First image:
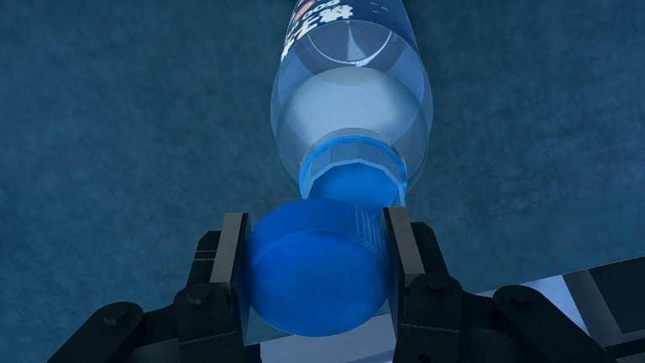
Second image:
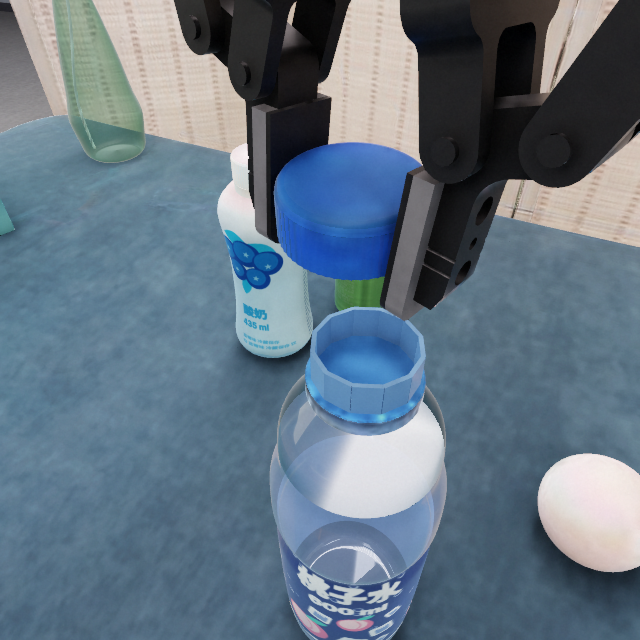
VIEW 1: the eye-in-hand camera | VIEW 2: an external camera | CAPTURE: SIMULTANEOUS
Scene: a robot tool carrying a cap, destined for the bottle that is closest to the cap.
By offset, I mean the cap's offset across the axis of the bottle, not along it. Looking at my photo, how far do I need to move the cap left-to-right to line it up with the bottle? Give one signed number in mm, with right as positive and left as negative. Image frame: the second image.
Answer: +6.5 mm
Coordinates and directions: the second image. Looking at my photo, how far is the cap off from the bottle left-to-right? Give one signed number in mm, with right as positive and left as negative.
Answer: -6.5 mm
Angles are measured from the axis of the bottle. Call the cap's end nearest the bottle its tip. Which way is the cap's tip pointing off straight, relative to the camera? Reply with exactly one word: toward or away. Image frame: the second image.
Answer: away
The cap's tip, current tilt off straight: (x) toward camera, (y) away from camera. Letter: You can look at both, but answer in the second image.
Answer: y
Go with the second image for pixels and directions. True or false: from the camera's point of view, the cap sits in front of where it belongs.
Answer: False
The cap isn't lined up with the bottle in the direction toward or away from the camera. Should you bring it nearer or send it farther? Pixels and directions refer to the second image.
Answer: Nearer
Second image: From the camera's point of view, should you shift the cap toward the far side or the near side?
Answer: The near side
